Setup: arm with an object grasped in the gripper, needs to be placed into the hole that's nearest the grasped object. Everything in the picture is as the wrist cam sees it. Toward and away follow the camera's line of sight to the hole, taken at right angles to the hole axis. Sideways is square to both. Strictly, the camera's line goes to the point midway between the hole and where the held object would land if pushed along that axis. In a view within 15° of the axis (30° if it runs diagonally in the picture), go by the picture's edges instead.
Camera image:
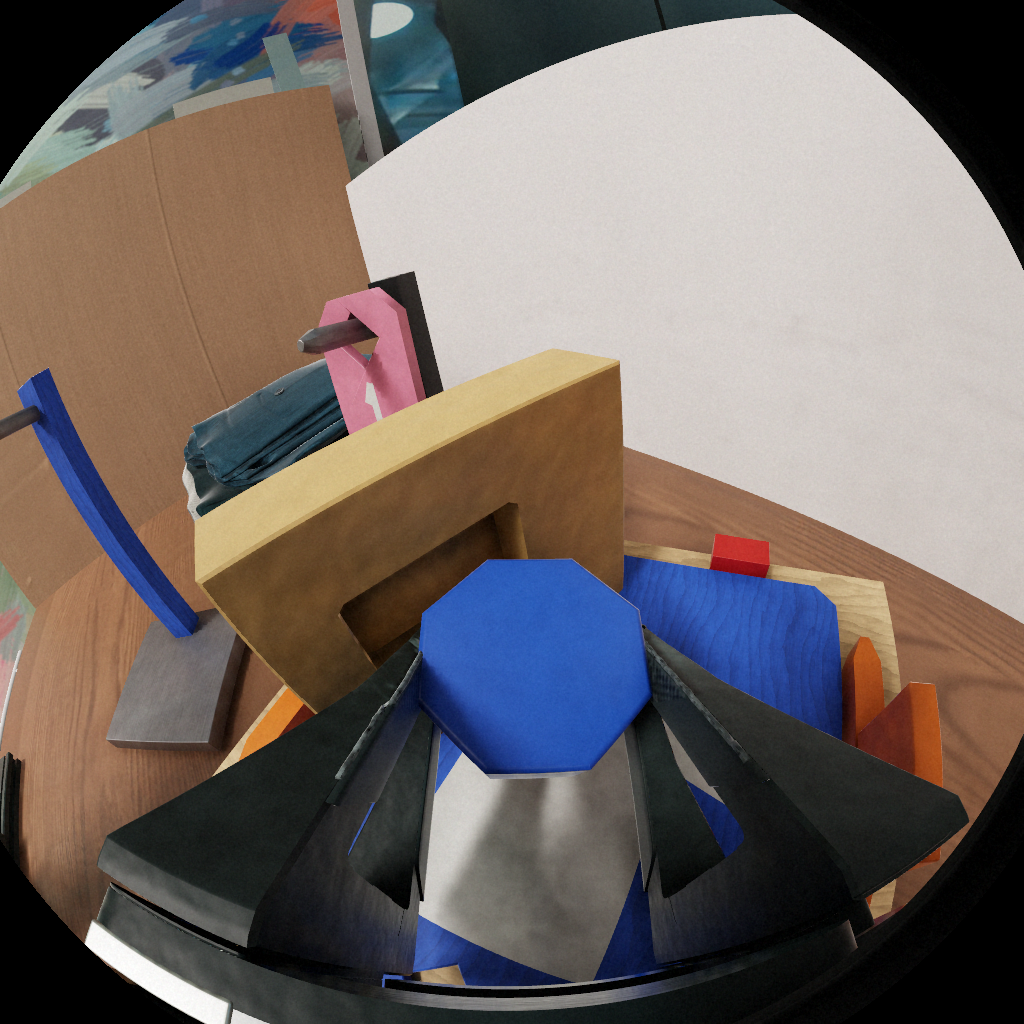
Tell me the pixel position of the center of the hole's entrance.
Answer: (449, 597)

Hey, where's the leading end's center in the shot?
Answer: (461, 609)

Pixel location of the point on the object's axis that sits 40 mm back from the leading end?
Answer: (595, 728)

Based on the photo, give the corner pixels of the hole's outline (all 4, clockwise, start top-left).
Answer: (334, 610), (516, 497), (533, 585), (388, 686)

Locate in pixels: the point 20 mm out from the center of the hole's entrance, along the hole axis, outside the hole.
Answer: (500, 647)

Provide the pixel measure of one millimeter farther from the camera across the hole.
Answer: 2.8

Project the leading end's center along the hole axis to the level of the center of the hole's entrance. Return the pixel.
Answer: (449, 598)

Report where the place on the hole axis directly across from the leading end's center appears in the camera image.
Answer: (460, 608)

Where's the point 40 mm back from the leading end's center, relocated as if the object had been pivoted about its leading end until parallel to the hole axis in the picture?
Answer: (586, 725)

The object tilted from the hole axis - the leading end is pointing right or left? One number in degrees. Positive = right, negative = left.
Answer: -0.9

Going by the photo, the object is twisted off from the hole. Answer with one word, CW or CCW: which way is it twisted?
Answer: CCW

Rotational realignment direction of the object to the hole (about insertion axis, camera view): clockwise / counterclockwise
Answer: clockwise

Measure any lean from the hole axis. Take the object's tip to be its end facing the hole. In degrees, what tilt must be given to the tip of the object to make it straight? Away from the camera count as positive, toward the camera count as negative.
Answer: +17.8°

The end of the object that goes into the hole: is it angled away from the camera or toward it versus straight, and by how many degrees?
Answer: Toward the camera, 17.8°

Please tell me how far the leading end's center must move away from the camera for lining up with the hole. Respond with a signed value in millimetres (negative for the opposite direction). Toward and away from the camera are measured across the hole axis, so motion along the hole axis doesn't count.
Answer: -0.3

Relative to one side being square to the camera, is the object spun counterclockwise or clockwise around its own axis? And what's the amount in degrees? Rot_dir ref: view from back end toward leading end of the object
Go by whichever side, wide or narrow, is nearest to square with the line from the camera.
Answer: clockwise, 14.2 deg

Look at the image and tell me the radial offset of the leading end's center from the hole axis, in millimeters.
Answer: 0.3 mm
